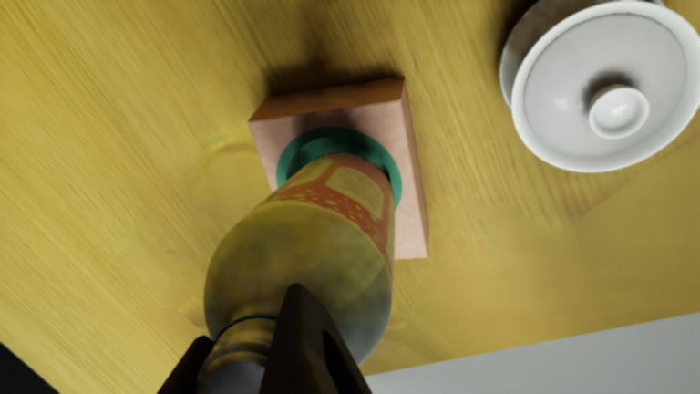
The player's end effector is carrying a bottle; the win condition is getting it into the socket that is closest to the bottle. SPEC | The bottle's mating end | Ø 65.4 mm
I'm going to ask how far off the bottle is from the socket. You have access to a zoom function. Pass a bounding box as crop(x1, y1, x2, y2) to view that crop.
crop(170, 14, 550, 394)
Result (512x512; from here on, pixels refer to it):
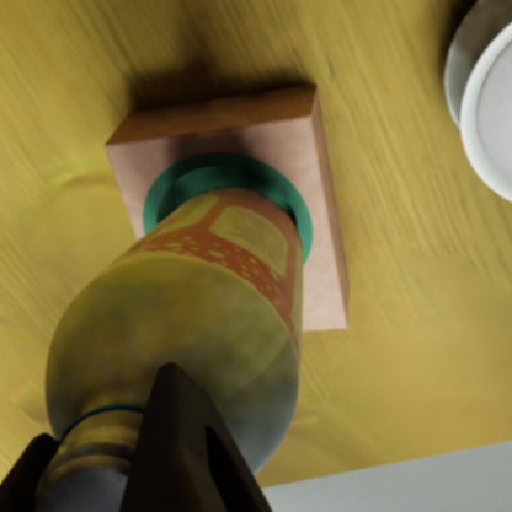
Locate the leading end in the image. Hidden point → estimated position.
[231, 257]
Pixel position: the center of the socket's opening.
[226, 230]
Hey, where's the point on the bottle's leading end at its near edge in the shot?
[254, 190]
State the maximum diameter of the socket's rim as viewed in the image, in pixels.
143 px
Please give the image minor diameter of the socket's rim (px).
119 px
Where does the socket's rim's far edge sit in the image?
[209, 284]
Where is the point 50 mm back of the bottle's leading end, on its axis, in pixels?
[216, 288]
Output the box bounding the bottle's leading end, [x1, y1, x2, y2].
[160, 186, 303, 326]
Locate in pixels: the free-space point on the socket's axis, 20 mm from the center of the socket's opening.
[218, 253]
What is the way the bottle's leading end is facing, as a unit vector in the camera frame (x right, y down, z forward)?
[0.10, -0.22, 0.97]
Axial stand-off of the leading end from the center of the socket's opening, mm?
19.9 mm
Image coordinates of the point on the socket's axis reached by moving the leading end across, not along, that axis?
[218, 253]
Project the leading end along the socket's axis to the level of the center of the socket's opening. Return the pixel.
[238, 234]
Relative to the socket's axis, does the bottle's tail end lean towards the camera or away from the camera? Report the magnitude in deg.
Towards, 21 degrees
